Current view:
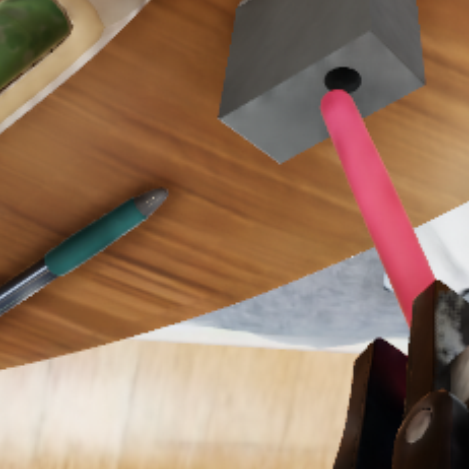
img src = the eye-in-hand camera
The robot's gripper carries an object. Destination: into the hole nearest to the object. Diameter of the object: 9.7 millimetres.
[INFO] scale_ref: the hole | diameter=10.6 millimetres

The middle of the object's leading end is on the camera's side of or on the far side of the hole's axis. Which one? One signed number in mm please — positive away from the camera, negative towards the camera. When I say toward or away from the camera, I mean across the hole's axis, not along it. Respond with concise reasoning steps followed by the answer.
Leading end at (333, 98), hole at (342, 80)
Gap along the axis ≈ 9.1 mm
Pushed straight in, it lands at (333, 75)
Its miss has a component of 5.1 px towards the camera
Scale that way ≈ 2.6 px/mm
Offset = 5.1 / 2.6 = 2.0 mm
Answer: -2.0

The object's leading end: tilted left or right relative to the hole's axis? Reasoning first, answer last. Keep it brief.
Leading end at (333, 98)
50 mm back along its center line: (395, 241)
If it were straight, that would be at (330, 255)
The difference has a component of 65.1 px right
At about 4.5 px/mm, that's 65.1 / 4.5 = 14.5 mm
Its rear end leans asin(14.5 / 50) = 17° that way, so its leading end points left
Answer: left
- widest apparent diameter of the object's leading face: 30 px
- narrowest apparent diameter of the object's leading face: 21 px
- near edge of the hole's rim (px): (343, 66)
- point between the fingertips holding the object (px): (429, 346)
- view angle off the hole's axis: 43 degrees
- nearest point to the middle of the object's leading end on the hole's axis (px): (342, 103)
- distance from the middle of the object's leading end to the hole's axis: 3.2 mm
